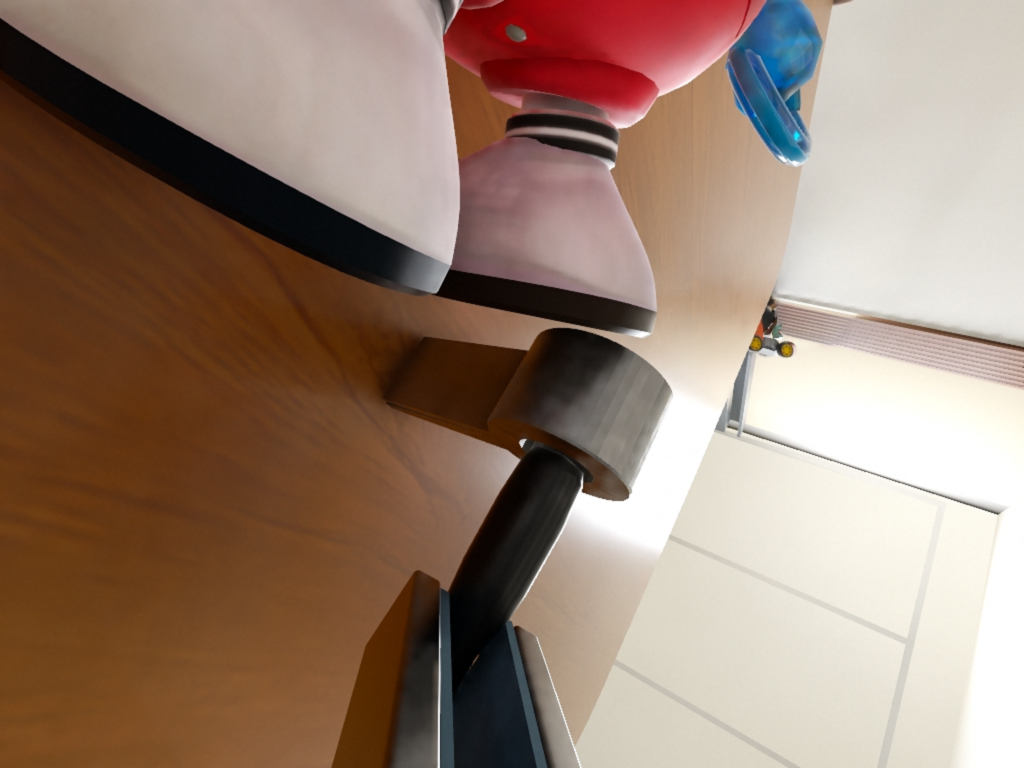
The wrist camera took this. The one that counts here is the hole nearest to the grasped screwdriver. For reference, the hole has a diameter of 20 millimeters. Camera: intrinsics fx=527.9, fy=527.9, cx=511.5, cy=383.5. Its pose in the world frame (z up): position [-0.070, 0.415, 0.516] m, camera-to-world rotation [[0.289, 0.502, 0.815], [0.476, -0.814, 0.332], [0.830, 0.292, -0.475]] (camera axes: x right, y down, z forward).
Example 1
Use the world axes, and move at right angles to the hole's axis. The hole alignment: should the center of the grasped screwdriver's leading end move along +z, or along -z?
-z

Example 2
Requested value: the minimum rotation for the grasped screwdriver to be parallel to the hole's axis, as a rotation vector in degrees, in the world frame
[-6, 0, -9]

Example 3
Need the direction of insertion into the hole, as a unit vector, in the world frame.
[0.00, 1.00, 0.00]

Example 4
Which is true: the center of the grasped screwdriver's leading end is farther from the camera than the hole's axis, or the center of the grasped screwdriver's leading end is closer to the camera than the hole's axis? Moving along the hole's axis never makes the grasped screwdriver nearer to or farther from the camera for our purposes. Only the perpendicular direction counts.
Closer

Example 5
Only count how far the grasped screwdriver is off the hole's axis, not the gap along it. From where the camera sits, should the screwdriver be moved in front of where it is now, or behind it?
behind

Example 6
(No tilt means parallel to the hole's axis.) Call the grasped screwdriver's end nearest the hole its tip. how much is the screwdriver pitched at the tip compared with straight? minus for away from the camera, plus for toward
+11°

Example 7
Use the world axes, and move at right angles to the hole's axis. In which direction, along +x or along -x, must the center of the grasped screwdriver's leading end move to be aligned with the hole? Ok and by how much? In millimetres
+x, 12.5 mm

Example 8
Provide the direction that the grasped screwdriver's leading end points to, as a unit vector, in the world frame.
[-0.16, 0.98, 0.10]

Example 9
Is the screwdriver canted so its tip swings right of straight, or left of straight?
Right

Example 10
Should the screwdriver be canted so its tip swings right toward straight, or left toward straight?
Left

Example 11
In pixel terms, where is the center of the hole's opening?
[555, 461]

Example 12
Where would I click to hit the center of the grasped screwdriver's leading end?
[562, 454]

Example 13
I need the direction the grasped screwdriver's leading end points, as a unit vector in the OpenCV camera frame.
[0.50, -0.85, 0.15]

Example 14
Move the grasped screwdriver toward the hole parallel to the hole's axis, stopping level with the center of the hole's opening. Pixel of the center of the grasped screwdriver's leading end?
[565, 448]

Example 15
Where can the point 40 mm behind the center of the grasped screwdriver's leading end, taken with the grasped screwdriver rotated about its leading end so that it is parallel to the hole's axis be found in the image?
[469, 633]

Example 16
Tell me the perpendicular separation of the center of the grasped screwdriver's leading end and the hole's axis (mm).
13.7 mm
